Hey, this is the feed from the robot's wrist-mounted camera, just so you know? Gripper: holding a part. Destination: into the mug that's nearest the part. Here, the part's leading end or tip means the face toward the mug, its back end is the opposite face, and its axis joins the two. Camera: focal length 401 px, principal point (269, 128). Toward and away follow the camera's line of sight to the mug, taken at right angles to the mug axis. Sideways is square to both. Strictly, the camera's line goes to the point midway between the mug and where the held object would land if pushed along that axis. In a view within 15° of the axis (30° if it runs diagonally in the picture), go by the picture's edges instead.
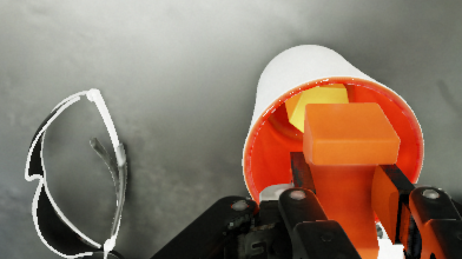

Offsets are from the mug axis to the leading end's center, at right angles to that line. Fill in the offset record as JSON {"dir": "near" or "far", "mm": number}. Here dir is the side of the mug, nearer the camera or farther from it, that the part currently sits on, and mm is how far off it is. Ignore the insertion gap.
{"dir": "near", "mm": 11.6}

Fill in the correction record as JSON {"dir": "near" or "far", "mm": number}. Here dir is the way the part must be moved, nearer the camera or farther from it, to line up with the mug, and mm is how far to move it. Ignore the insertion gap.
{"dir": "far", "mm": 11.6}

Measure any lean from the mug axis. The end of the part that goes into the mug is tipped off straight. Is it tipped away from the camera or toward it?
toward

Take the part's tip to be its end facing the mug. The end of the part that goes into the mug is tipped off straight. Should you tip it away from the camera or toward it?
away

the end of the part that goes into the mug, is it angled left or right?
right

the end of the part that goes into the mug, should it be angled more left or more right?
left

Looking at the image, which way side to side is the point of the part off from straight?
Right
